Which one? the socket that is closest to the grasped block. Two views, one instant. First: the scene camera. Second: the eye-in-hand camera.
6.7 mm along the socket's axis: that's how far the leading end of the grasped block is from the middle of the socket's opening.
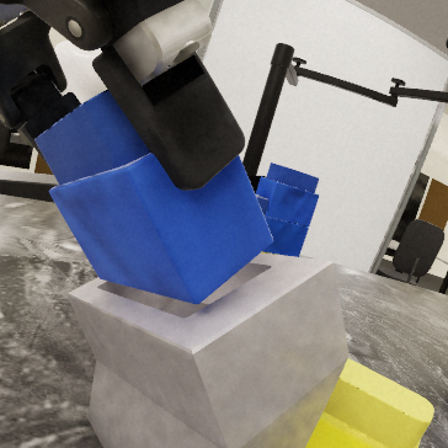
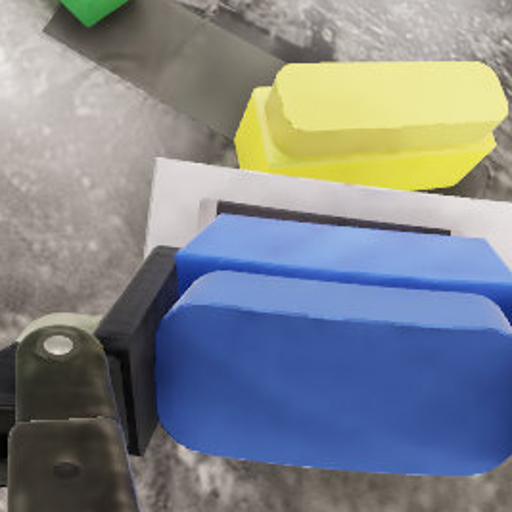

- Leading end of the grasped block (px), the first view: (174, 261)
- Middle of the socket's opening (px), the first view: (172, 277)
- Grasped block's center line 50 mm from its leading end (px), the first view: (102, 120)
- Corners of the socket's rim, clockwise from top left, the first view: (95, 287), (164, 252), (273, 266), (184, 318)
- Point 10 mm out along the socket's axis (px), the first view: (162, 250)
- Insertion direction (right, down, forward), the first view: [0.29, 0.86, 0.42]
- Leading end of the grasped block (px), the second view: (347, 292)
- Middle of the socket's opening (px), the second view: (322, 283)
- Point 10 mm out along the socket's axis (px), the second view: (320, 289)
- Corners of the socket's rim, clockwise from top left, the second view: (200, 197), (463, 231), (447, 363), (186, 329)
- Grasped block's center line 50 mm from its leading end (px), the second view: (341, 383)
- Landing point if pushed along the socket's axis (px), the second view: (348, 288)
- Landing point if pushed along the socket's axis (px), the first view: (181, 280)
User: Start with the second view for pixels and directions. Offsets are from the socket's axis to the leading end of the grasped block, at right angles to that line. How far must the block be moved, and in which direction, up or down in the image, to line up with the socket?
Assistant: 1.1 mm up
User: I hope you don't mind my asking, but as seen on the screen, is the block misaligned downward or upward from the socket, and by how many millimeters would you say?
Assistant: Downward, 1.1 mm
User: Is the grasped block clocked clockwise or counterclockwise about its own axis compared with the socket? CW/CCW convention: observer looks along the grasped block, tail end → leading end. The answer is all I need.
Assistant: Counterclockwise
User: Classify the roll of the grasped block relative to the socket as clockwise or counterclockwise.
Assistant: Counterclockwise
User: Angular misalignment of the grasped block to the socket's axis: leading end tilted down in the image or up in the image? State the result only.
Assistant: Up
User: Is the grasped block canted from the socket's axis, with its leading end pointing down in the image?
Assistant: No
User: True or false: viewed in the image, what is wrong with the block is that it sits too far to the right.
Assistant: True
